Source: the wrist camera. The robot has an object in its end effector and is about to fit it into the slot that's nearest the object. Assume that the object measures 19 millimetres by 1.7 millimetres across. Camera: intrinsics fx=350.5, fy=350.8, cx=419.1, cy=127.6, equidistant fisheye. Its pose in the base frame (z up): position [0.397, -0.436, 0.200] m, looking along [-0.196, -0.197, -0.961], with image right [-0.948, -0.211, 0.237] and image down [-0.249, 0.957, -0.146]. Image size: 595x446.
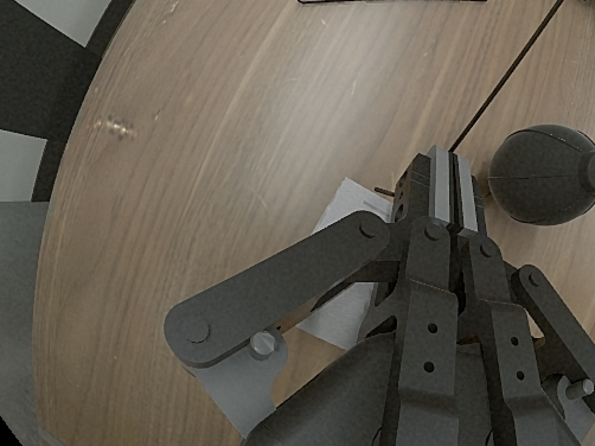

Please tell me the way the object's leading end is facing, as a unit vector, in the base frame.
[0.16, 0.68, -0.72]

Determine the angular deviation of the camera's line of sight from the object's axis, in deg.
46.7°

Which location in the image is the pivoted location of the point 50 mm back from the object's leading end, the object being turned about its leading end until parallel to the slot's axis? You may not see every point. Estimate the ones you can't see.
(461,100)

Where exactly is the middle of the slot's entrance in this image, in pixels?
(383,213)

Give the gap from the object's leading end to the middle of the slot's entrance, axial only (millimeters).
8.0 mm

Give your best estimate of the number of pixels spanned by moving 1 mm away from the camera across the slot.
1.3

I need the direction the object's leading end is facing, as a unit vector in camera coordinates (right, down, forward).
[-0.47, 0.71, 0.52]

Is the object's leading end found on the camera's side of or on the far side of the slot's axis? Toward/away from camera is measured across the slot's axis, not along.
far side

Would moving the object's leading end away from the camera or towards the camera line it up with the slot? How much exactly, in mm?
towards, 2.4 mm

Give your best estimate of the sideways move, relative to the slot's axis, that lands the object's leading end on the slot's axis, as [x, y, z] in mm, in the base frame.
[0.4, 1.2, 2.0]

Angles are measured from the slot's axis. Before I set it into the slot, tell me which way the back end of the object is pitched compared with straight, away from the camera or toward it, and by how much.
Toward the camera by 13.6°

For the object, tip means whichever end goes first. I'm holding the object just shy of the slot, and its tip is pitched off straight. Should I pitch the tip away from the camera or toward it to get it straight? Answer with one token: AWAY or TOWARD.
TOWARD

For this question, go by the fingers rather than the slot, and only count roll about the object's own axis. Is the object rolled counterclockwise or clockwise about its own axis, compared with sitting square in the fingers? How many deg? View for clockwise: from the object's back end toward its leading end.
counterclockwise, 7.8°

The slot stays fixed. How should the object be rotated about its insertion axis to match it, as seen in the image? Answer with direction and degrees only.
clockwise 16.4 degrees

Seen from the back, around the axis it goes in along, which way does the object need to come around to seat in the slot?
Clockwise

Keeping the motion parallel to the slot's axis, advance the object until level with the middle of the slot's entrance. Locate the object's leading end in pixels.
(384,210)

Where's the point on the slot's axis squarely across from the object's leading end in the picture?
(392,199)

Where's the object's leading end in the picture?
(393,197)

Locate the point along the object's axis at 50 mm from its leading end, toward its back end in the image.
(455,108)

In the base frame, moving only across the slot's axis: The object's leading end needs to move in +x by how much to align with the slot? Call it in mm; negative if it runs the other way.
+0.4

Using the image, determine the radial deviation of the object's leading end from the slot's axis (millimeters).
2.4 mm
